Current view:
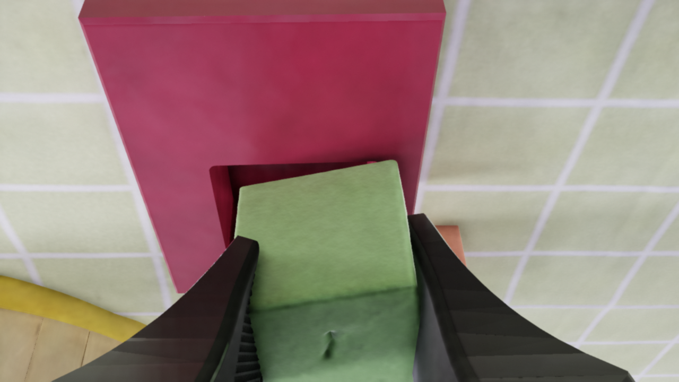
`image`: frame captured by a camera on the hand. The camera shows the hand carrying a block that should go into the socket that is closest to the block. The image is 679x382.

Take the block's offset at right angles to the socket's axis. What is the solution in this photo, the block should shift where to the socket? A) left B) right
A

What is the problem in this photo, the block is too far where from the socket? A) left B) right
B

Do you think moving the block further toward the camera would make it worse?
Yes

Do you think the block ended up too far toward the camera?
Yes

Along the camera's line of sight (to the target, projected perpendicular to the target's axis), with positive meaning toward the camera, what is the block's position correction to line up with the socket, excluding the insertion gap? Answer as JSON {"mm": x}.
{"mm": -5}

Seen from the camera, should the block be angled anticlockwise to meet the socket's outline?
No

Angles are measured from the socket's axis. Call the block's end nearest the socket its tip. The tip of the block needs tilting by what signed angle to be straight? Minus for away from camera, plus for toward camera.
+5°

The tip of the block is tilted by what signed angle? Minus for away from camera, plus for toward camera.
-5°
